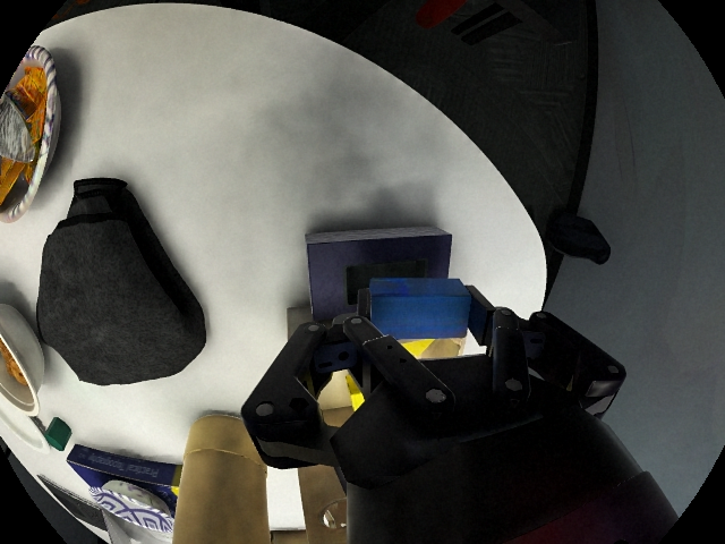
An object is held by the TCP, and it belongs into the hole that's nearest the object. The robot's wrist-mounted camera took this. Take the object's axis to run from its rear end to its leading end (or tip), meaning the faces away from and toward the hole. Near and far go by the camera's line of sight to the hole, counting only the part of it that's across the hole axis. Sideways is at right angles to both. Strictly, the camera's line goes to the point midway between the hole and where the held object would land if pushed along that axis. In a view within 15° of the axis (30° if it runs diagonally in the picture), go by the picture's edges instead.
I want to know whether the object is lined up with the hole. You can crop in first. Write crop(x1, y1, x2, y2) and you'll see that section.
crop(290, 220, 500, 430)
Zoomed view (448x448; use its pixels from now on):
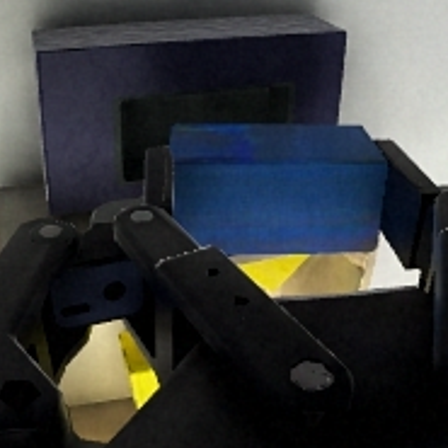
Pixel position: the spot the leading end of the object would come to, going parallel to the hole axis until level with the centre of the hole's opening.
[236, 133]
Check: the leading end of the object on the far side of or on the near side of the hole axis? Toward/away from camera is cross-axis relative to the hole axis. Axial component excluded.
Far side
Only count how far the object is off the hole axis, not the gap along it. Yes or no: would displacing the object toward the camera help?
Yes
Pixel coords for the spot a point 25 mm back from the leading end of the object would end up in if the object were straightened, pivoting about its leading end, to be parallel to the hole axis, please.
[304, 206]
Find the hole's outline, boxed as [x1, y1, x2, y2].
[119, 85, 290, 182]
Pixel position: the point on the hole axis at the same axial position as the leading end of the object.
[235, 167]
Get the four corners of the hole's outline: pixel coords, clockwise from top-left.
[119, 100], [290, 85], [283, 161], [122, 182]
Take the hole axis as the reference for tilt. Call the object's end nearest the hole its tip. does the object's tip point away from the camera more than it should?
yes
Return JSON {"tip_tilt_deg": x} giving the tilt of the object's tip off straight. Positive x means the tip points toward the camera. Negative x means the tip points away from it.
{"tip_tilt_deg": -13}
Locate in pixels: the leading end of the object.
[267, 167]
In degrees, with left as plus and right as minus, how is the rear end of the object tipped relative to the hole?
+12°
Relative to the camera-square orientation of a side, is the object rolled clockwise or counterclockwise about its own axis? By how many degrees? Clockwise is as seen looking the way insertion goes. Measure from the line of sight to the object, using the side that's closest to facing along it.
Clockwise, 17°
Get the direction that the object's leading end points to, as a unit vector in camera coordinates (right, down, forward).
[0.06, -0.34, 0.94]
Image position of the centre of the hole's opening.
[207, 133]
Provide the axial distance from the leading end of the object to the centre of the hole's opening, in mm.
26.5 mm
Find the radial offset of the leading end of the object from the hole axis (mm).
10.8 mm
